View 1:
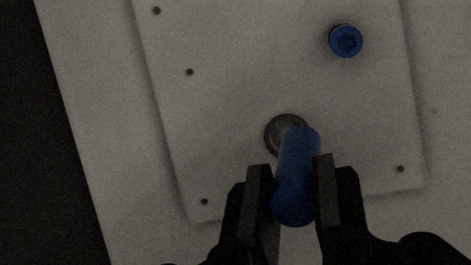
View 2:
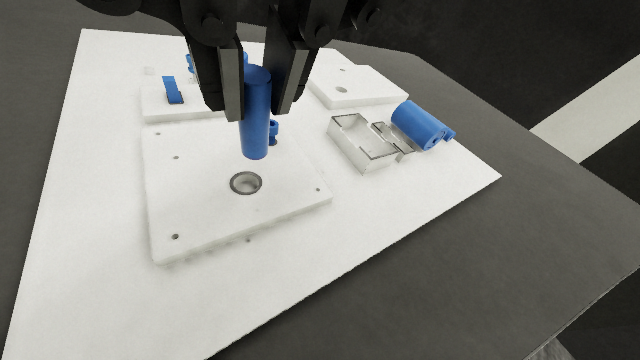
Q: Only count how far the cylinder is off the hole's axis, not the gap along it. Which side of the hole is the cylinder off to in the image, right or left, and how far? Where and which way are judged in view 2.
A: Right, 6.3 mm
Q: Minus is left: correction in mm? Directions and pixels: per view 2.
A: -6.3 mm
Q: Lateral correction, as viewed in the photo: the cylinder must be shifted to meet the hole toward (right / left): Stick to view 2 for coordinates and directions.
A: Left
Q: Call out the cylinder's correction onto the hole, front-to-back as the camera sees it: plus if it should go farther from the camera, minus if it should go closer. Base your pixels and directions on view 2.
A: -4.8 mm
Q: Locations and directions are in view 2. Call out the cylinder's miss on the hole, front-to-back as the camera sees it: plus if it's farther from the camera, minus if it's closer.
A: +4.8 mm
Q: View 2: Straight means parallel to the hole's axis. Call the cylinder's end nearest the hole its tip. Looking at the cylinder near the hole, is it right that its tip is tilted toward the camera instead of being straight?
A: No
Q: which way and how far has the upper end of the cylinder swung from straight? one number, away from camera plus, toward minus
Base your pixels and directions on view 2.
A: -8.1°
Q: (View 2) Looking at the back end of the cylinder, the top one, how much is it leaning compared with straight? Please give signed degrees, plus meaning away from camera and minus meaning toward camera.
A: -8.1°
